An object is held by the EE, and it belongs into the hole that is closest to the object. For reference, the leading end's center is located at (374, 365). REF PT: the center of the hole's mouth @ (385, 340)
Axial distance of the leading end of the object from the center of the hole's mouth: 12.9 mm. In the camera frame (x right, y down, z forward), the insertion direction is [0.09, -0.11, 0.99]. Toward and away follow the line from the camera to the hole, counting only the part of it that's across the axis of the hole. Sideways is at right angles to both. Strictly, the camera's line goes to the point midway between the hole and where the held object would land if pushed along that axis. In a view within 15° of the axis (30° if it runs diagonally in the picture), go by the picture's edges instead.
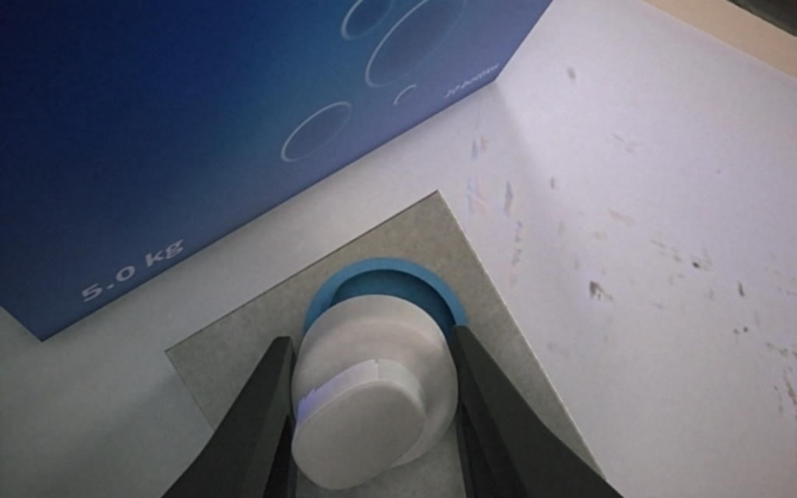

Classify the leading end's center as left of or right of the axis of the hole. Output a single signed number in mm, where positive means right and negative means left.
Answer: -0.2
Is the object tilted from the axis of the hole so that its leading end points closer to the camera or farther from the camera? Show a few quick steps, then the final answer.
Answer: Leading end at (374, 365)
20 mm back along its center line: (376, 415)
If it were straight, that would be at (359, 401)
The difference has a component of 6.9 px farther from the camera
At about 5.12 px/mm, that's 6.9 / 5.12 = 1.3 mm
Its back end leans asin(1.3 / 20) = 4° that way, so its leading end points closer to the camera
Final answer: Closer
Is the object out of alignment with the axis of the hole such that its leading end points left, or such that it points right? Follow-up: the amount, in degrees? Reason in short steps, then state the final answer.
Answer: Leading end at (374, 365)
20 mm back along its center line: (376, 415)
If it were straight, that would be at (359, 401)
The difference has a component of 20.6 px right
At about 5.41 px/mm, that's 20.6 / 5.41 = 3.8 mm
Its back end leans asin(3.8 / 20) = 11° that way, so its leading end points left
Final answer: 11° left
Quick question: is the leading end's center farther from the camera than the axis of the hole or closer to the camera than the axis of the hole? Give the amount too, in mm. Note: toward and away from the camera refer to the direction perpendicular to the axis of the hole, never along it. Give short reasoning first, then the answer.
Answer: Leading end at (374, 365), hole at (385, 340)
Gap along the axis ≈ 12.9 mm
Pushed straight in, it lands at (381, 348)
Its miss has a component of 8.3 px farther from the camera
Scale that way ≈ 3.91 px/mm
Offset = 8.3 / 3.91 = 2.1 mm
Final answer: 2.1 mm farther
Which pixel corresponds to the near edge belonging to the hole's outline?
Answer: (412, 274)
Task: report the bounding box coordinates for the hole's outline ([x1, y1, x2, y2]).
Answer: [314, 268, 458, 410]
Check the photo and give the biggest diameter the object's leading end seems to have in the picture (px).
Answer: 151
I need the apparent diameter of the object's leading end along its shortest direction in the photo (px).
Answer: 137
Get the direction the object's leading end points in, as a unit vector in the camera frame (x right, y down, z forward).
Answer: [-0.06, -0.24, 0.97]
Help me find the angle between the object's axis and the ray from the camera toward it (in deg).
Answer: 27
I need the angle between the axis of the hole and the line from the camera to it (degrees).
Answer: 18
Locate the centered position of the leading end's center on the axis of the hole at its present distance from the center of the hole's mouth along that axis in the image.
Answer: (378, 357)
